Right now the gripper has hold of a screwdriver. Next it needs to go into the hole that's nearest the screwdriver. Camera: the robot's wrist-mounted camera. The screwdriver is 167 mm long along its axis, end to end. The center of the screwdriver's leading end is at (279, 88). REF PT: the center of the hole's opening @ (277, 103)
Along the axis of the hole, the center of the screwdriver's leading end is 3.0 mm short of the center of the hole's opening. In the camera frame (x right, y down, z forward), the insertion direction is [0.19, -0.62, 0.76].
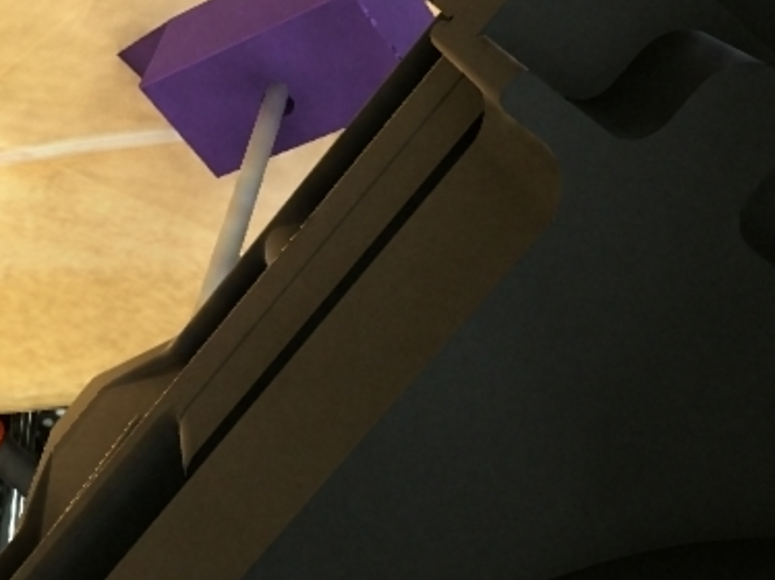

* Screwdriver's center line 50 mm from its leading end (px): (226, 257)
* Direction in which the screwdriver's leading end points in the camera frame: [0.18, -0.60, 0.78]

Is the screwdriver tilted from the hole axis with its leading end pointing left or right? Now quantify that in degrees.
Left, 0.3 degrees

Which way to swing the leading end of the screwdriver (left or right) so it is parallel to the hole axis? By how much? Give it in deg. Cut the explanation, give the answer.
Right, 0.3 degrees
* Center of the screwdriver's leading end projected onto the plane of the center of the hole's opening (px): (281, 79)

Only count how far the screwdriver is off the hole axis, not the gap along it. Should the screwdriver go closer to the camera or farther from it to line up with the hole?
Farther
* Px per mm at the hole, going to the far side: 3.5

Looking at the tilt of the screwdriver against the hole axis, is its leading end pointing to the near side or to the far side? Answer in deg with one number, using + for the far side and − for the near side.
1.5
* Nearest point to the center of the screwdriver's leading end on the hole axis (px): (275, 112)
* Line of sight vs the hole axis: 40.9 degrees
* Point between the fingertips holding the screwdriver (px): (138, 435)
